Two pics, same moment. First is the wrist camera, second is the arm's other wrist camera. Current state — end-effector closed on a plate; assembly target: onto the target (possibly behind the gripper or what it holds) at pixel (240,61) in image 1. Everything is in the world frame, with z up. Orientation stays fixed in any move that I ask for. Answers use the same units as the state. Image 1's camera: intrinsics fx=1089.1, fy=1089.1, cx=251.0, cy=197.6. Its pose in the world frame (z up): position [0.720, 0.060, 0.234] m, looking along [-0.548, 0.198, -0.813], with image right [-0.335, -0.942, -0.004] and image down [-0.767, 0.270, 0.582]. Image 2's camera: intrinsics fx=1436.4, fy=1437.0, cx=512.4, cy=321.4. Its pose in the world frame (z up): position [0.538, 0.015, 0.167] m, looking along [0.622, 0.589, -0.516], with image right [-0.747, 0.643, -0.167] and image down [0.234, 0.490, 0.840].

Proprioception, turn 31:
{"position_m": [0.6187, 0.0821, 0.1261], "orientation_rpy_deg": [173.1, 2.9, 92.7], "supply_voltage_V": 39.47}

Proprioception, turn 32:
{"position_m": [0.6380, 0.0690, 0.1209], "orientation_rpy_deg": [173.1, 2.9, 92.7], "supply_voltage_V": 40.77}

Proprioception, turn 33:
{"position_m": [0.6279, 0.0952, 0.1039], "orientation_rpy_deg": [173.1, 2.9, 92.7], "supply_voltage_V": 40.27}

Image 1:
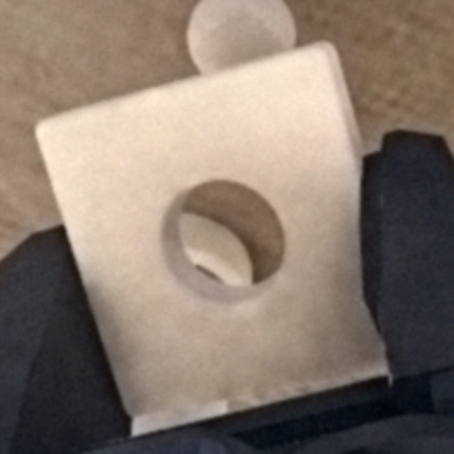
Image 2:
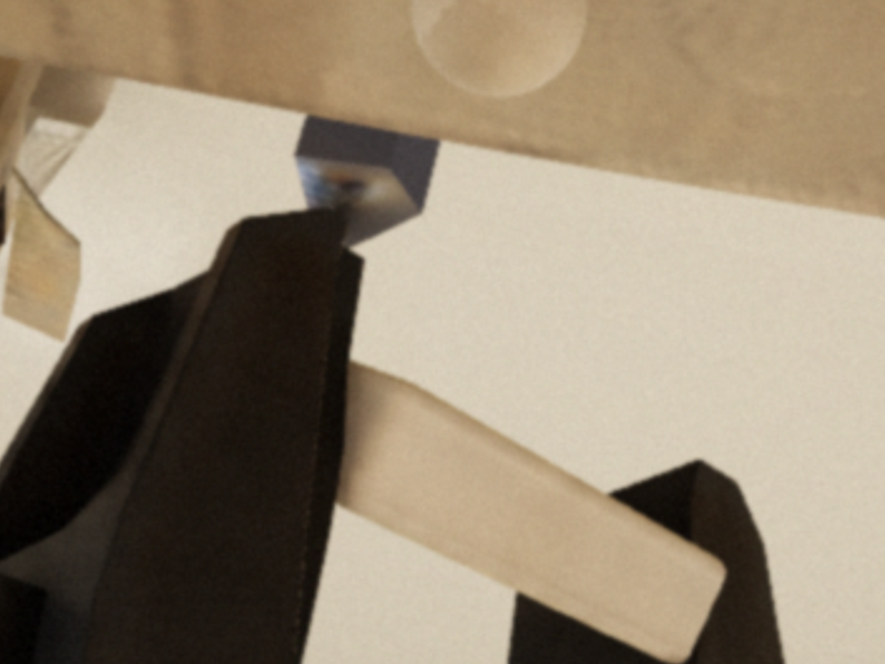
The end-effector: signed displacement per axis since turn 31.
[0.0092, 0.0131, -0.0222]

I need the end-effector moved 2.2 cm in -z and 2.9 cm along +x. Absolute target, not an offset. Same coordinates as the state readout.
[0.6569, 0.0952, 0.0819]
